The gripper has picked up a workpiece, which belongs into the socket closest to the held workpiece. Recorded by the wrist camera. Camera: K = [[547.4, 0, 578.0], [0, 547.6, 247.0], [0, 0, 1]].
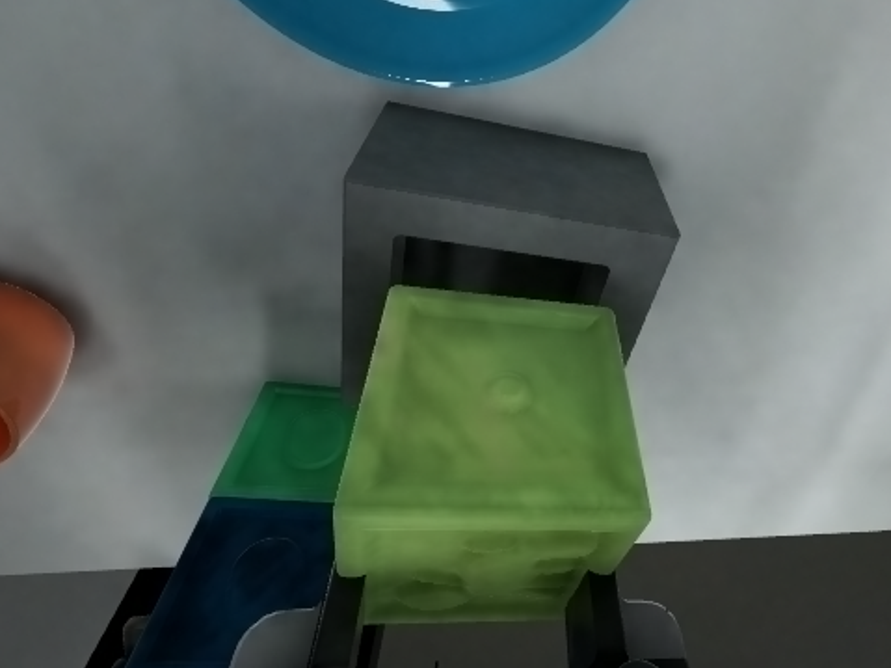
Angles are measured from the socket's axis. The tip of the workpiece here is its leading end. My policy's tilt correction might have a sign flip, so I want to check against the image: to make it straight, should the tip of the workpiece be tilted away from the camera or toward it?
The tip should be tilted away from the camera.
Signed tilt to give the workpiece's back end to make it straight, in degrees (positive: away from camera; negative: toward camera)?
-5°
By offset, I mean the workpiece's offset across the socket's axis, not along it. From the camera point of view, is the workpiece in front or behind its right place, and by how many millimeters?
Behind, 2.9 mm
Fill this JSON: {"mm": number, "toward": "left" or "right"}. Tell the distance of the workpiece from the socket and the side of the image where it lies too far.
{"mm": 1.0, "toward": "right"}
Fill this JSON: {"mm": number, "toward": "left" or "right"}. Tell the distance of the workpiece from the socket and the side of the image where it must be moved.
{"mm": 1.0, "toward": "left"}
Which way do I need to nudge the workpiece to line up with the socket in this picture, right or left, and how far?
Left, 1.0 mm
